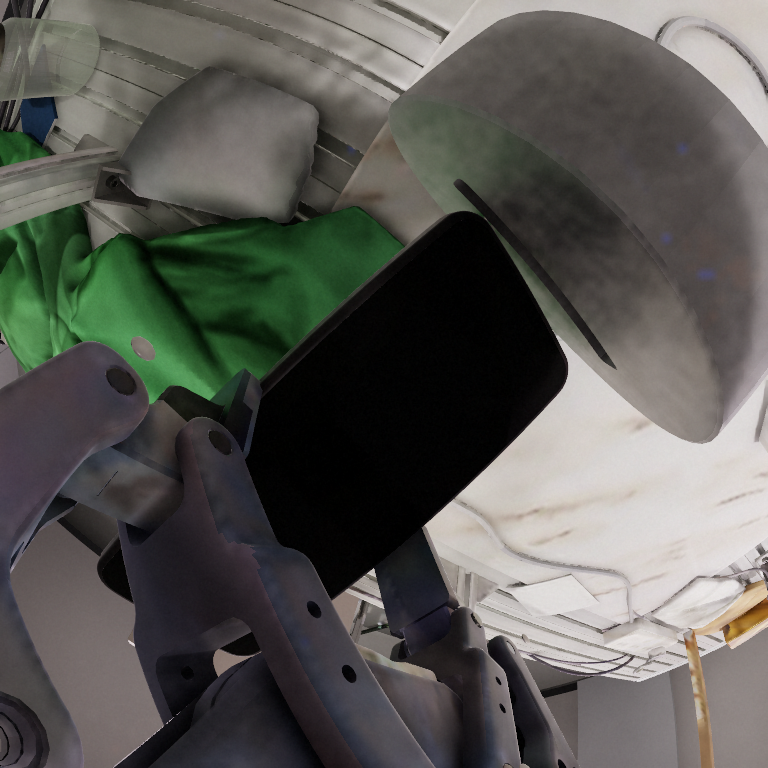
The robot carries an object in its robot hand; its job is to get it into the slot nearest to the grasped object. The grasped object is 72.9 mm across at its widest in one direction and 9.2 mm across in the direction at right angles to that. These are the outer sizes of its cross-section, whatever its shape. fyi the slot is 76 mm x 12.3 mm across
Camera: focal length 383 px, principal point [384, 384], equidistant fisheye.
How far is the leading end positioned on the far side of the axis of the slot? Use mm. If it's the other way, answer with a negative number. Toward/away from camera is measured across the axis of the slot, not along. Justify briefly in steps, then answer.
Leading end at [527, 294], slot at [545, 278]
Gap along the axis ≈ 5.2 mm
Pushed straight in, it lands at [538, 283]
Its miss has a component of 8.1 px to the far side
Scale that way ≈ 0.66 px/mm
Offset = 8.1 / 0.66 = 12.3 mm
Answer: 12.3
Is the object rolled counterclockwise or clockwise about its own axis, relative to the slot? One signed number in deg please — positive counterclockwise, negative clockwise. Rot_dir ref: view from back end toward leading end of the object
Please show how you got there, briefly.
Across its leading end, its midline runs from [475, 212] to [565, 363]
Matched to the slot, that would run from [467, 215] to [574, 366]
So it's rolled about 10° clockwise
Answer: -10
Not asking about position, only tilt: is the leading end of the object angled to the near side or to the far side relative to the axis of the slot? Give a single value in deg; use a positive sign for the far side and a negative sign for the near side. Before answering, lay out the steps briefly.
If it were straight, the object would be seen about 81° from end-on
It's seen about 64° from end-on
Its back end leans 81 - 64 = 17° to the near side, so its leading end points to the far side
Answer: 17
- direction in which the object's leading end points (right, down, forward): [0.73, -0.68, 0.03]
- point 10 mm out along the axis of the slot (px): [521, 301]
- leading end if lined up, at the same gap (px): [533, 290]
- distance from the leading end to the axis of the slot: 12.2 mm
